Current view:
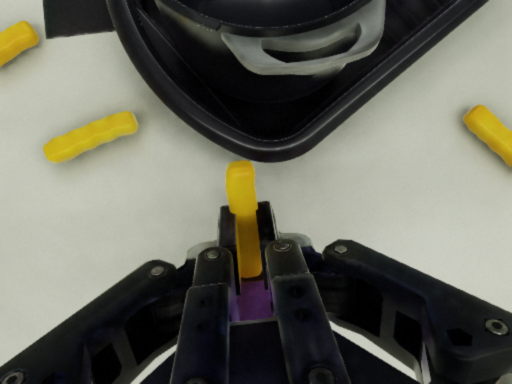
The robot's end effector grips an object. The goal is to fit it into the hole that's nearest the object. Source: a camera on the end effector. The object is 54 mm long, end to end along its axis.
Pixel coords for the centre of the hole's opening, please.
(253, 271)

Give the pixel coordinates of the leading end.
(249, 272)

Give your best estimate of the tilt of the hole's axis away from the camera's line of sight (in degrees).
54.2

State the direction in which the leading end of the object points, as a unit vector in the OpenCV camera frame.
[0.07, 0.91, 0.42]

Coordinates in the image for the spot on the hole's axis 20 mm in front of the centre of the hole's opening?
(249, 235)

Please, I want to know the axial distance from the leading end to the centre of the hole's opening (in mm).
2.8

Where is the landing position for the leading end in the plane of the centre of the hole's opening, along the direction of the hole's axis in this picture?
(250, 277)

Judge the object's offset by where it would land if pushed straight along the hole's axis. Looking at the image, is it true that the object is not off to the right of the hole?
Yes

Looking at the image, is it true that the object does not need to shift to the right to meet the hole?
No

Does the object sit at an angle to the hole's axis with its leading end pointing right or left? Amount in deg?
0.3 deg right

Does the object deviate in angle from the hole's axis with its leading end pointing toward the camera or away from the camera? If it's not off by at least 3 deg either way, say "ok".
ok

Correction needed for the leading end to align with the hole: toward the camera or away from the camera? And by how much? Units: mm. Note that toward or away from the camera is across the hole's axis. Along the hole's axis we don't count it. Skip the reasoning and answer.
4.4 mm away
